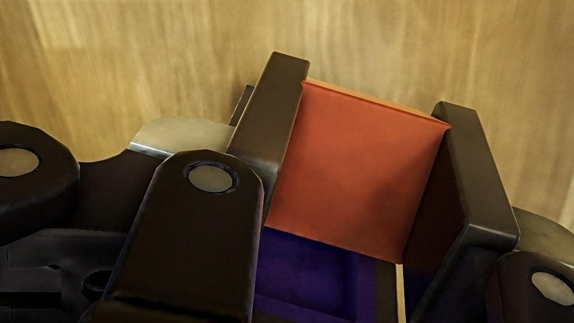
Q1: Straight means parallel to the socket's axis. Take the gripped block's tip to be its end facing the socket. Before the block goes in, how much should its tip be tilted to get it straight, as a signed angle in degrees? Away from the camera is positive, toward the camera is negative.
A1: +22.9°
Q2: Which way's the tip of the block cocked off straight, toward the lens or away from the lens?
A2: Toward
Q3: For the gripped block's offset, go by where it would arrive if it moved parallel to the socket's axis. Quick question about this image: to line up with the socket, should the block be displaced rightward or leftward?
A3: It should be displaced leftward.
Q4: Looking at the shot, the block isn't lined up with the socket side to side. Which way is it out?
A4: Right
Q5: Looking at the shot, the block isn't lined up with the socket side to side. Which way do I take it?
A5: Left
